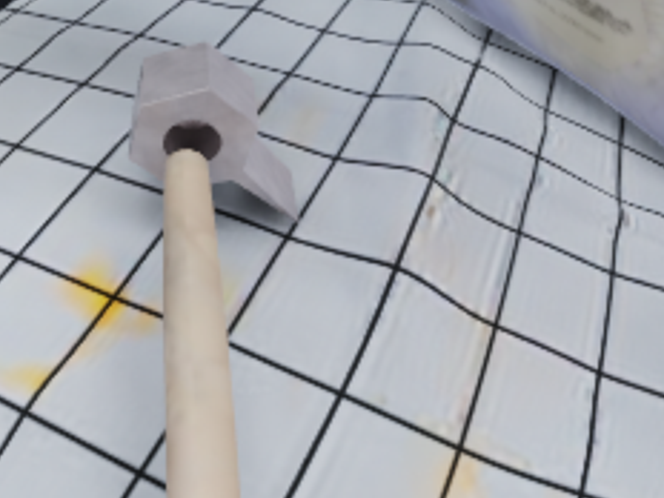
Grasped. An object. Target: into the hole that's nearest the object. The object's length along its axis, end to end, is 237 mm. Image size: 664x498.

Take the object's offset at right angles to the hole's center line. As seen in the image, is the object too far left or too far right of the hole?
Too far left
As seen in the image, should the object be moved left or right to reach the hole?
Right
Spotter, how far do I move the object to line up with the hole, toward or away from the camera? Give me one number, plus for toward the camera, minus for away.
-4.1 mm
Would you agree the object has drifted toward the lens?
Yes
